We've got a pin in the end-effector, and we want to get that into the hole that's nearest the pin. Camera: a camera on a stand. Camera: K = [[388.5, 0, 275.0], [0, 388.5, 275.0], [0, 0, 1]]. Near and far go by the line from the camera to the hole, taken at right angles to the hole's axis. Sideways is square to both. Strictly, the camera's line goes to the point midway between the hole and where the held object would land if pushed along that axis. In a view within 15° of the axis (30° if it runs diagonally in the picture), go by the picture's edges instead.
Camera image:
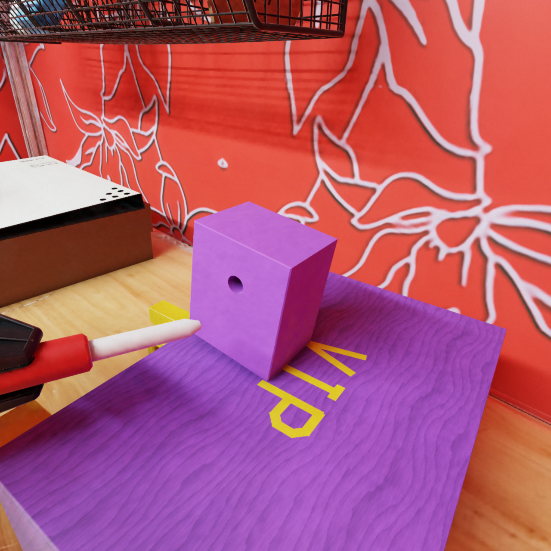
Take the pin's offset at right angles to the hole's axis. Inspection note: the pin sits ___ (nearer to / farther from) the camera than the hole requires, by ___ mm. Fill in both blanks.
Nearer to, 1.8 mm
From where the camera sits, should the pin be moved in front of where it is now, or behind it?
behind
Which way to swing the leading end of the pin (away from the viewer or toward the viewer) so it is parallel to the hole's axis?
Away
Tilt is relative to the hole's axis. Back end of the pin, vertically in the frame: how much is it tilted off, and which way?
17.8°, up
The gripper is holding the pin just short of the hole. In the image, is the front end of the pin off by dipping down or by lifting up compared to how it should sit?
down
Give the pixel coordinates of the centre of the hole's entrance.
(235, 284)
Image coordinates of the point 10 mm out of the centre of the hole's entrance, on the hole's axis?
(221, 292)
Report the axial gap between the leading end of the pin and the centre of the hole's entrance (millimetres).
30.6 mm
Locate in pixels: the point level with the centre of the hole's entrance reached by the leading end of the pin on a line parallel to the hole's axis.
(245, 296)
